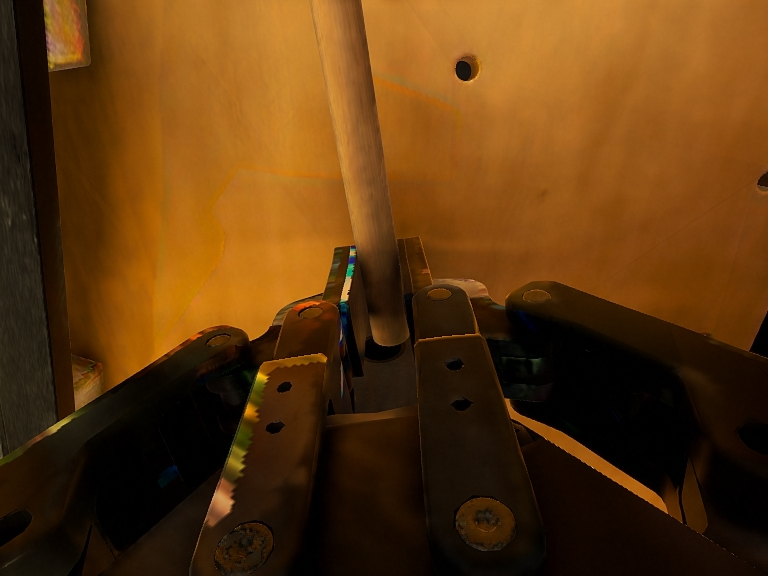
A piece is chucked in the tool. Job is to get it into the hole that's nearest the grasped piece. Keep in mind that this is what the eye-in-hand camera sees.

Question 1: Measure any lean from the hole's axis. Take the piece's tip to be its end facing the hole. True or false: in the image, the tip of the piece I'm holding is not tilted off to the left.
True

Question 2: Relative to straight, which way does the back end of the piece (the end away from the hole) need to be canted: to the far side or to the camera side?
Camera side

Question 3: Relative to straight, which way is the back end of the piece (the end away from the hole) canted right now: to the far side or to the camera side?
Far side

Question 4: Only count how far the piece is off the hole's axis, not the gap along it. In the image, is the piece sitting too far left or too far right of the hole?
Right
